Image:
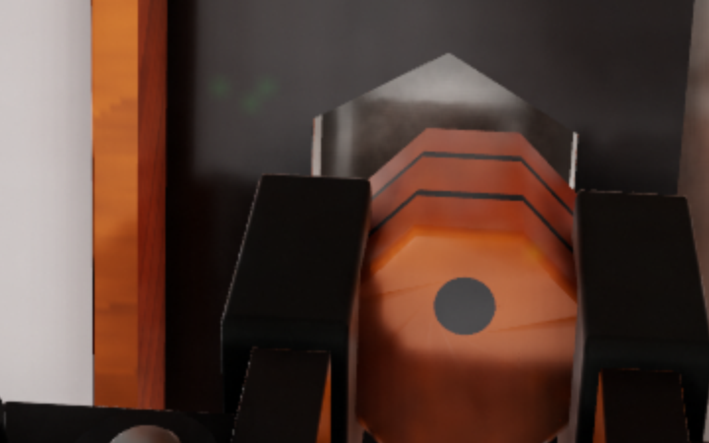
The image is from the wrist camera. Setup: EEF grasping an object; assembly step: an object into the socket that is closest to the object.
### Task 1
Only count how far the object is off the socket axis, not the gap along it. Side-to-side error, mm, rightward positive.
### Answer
2 mm

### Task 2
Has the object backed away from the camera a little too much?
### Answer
Yes

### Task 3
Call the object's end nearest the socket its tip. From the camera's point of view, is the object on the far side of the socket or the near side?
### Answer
The far side
